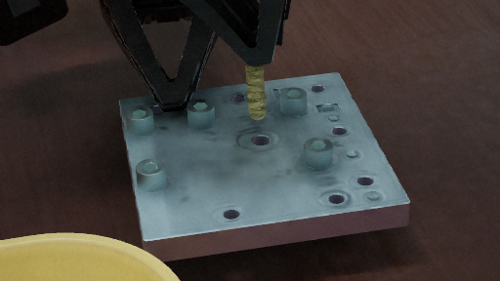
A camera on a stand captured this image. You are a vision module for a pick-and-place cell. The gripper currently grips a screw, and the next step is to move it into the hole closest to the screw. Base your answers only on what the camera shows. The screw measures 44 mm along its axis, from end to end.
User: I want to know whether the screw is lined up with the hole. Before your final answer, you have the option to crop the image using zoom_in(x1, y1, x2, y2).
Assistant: zoom_in(200, 40, 330, 170)
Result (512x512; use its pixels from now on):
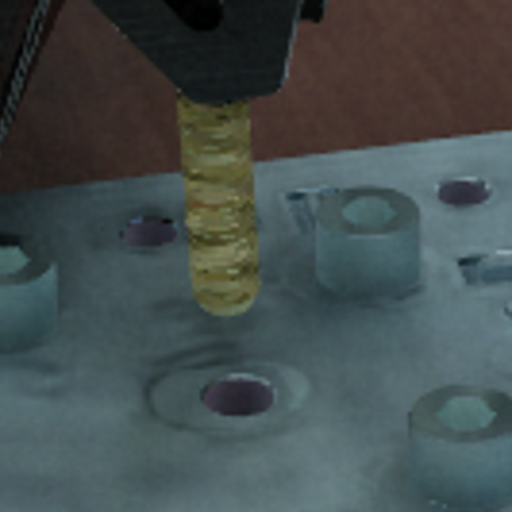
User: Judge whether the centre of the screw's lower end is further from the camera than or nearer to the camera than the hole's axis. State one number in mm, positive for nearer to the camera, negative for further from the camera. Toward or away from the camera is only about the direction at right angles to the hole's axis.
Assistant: -8.4
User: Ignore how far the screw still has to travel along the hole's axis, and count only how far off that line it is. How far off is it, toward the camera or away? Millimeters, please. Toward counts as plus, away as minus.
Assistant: -8.4 mm
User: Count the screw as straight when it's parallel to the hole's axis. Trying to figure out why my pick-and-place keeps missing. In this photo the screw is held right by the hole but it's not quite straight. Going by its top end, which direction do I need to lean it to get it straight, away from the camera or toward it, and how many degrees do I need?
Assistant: Away from the camera, 6°
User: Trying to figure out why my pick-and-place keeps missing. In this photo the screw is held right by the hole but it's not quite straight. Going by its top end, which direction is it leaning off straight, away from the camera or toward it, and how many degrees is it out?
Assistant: Toward the camera, 6°
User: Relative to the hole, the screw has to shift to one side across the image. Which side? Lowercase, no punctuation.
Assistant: right
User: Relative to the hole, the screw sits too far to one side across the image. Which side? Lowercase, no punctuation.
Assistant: left
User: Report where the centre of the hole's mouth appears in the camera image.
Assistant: (239, 395)
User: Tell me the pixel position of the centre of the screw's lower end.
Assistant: (226, 299)
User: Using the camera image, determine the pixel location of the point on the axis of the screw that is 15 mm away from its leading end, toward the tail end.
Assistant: (218, 194)
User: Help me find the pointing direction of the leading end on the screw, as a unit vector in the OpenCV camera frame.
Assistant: [0.06, 0.77, 0.63]
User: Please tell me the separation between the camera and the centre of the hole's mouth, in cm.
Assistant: 45.6 cm
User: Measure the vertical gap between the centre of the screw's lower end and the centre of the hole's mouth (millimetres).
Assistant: 7.7
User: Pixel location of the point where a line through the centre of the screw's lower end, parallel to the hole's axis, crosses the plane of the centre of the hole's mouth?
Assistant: (227, 355)
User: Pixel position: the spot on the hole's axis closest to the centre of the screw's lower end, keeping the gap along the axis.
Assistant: (237, 338)
